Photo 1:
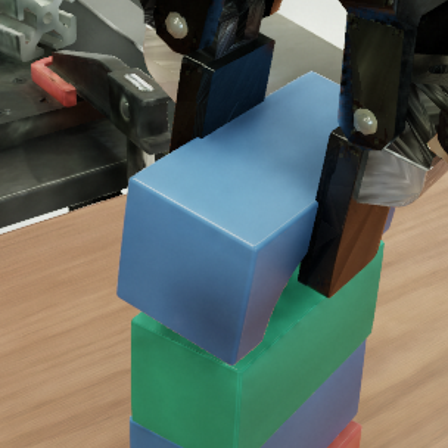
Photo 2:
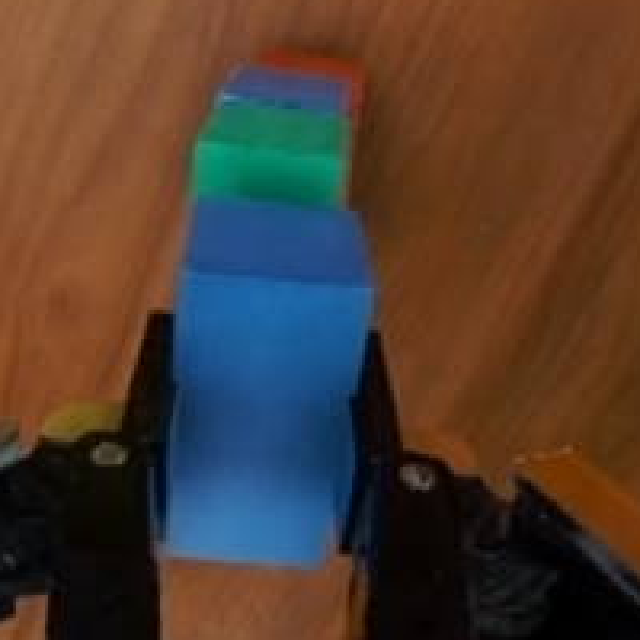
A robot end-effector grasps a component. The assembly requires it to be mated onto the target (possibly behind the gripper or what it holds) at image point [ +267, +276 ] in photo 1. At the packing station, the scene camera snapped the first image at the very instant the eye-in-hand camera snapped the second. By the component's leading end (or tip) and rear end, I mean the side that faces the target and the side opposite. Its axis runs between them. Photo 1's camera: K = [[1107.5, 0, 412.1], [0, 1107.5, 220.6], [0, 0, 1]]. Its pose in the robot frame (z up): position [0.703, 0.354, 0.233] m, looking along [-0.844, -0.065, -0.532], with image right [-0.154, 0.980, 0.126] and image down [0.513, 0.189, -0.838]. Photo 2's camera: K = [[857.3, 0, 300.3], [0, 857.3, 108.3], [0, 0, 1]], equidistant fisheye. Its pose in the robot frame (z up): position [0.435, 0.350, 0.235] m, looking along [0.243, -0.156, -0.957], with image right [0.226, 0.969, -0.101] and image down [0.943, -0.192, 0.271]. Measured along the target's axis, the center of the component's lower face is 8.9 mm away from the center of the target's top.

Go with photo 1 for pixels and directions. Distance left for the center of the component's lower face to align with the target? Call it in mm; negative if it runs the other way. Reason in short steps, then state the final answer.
Leading end at (263, 261), target at (267, 276)
Gap along the axis ≈ 8.9 mm
Pushed straight on, it lands at (261, 294)
Its miss has a component of 4.9 px left
Scale that way ≈ 4.58 px/mm
Offset = 4.9 / 4.58 = 1.1 mm
So: -1.1

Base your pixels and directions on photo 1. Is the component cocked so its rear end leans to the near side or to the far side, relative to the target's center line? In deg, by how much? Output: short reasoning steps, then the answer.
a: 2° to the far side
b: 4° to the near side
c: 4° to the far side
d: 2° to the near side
If it were straight, the component would be seen about 55° from end-on
It's seen about 51° from end-on
Its rear end leans 55 - 51 = 4° to the near side, so its leading end points to the far side
So: b

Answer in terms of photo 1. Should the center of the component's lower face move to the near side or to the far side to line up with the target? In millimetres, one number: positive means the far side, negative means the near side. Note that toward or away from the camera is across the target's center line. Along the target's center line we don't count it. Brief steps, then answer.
Photo 1: leading end at (263, 261), target at (267, 276)
Photo 2: leading end at (259, 344), target at (254, 292)
Let g be the gap along the axis, d the offset away from photo 1's camera, and s the offset to the right in photo 1
s ≈ -1.1 mm
In photo 1 it looks 3.3 mm out along the axis: 0.81 g + 0.58 d = 3.3
In photo 2 it looks 9.3 mm out along the axis: 0.49 g - 0.64 d - 0.59 s = 9.3
Solving: g = 8.9 mm, d = -6.7 mm
So: 6.7

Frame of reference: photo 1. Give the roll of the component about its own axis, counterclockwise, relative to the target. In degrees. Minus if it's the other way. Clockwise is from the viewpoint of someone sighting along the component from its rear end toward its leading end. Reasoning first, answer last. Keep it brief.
Across its leading end, its midline runs from (209, 230) to (319, 292)
Matched to the target, that would run from (208, 230) to (319, 292)
So it's rolled about 1° clockwise
So: -1

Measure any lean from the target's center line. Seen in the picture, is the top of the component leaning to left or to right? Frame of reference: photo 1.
right

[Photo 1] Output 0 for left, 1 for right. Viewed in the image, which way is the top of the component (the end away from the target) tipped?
1

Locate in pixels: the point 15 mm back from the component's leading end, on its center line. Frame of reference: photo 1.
(274, 205)

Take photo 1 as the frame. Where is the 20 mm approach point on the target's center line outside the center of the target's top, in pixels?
(272, 200)

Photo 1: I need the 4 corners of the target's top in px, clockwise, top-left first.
(126, 318), (287, 199), (388, 240), (241, 373)

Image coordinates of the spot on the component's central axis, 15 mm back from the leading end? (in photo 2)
(257, 390)

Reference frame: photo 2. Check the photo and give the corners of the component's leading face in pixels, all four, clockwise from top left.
(193, 192), (357, 208), (315, 467), (176, 455)

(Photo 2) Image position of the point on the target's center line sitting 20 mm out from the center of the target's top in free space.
(238, 344)

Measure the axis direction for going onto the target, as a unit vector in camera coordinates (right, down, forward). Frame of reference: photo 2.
[0.10, -0.27, 0.96]

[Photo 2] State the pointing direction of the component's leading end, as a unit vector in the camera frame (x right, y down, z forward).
[-0.02, -0.30, 0.95]

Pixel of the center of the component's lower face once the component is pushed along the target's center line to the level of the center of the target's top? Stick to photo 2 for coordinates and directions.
(265, 321)
